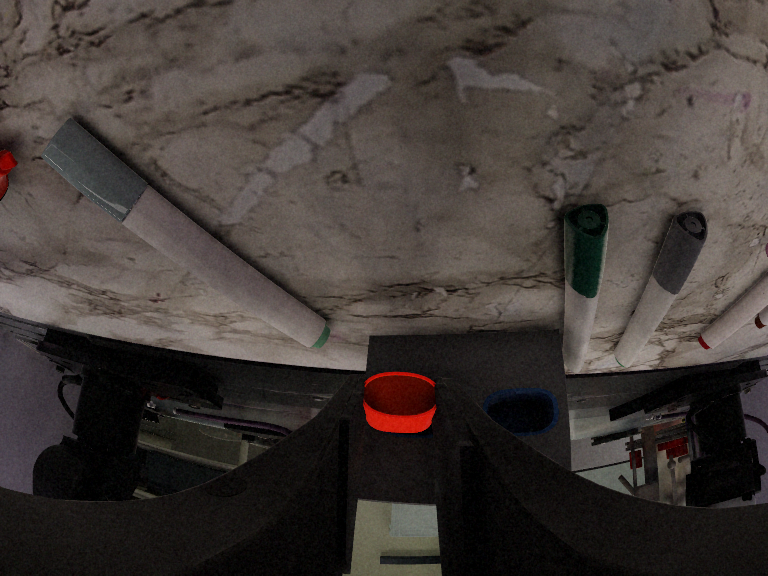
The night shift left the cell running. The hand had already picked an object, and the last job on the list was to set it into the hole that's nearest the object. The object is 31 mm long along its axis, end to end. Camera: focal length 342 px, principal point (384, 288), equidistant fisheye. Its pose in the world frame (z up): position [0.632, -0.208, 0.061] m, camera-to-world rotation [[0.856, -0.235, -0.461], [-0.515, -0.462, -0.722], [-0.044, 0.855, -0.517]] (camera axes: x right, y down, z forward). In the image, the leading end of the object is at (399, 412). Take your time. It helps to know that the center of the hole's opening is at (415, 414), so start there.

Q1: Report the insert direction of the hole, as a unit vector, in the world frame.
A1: [-0.33, -0.95, 0.00]
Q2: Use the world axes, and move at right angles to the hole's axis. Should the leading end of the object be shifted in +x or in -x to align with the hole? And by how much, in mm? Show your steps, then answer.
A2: Move right ≈ 6.2 mm, along [0.94, -0.33, -0.04]
Move down in the image ≈ 0.4 mm, along [0.04, -0.01, 1.00]
x: 6.2 × 0.94 + 0.4 × 0.04 = 5.8 mm
Answer: 5.8 mm +x
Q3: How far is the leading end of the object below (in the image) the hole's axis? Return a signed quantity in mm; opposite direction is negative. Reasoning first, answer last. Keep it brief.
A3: Leading end at (399, 412), hole at (415, 414)
Gap along the axis ≈ 3.5 mm
Pushed straight in, it lands at (400, 413)
Its miss has a component of 0.9 px up in the image
Scale that way ≈ 2.38 px/mm
Offset = 0.9 / 2.38 = 0.4 mm
Answer: -0.4
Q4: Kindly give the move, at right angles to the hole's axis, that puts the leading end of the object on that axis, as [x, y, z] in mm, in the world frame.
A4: [5.8, -2.0, 0.1]
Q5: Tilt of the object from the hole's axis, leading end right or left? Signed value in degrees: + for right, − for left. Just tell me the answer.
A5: -10
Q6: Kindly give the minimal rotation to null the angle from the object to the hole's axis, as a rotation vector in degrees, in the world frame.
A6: [0, 0, 10]
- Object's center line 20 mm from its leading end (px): (400, 401)
